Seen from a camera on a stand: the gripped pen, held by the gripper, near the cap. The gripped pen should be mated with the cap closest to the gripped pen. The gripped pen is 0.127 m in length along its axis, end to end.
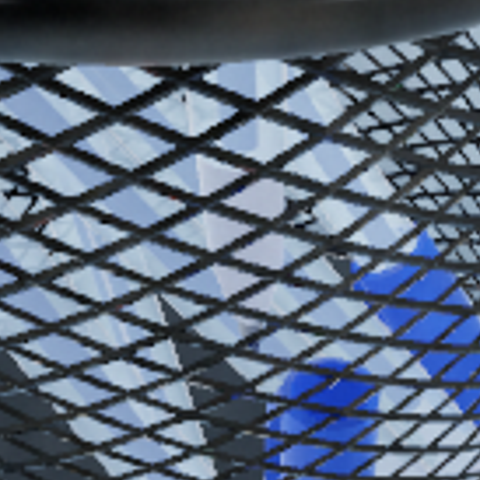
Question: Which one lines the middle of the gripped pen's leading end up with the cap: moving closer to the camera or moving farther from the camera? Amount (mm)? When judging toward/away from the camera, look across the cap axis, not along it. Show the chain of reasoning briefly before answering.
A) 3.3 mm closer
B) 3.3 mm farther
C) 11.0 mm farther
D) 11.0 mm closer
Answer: Leading end at [253, 357], cap at [330, 391]
Gap along the axis ≈ 1.2 mm
Pushed straight in, it lands at [253, 366]
Its miss has a component of 25.6 px farther from the camera
Scale that way ≈ 7.76 px/mm
Offset = 25.6 / 7.76 = 3.3 mm
So: A
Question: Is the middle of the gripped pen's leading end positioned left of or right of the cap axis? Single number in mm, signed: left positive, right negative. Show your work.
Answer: Leading end at [253, 357], cap at [330, 391]
Gap along the axis ≈ 1.2 mm
Pushed straight in, it lands at [253, 366]
Its miss has a component of 77.2 px left
Scale that way ≈ 10.71 px/mm
Offset = 77.2 / 10.71 = 7.2 mm
So: 7.2
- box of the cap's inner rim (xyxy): [291, 362, 370, 421]
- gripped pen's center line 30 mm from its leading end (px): [237, 87]
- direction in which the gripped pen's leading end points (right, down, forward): [-0.13, 0.68, 0.72]
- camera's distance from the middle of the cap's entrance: 11.4 cm
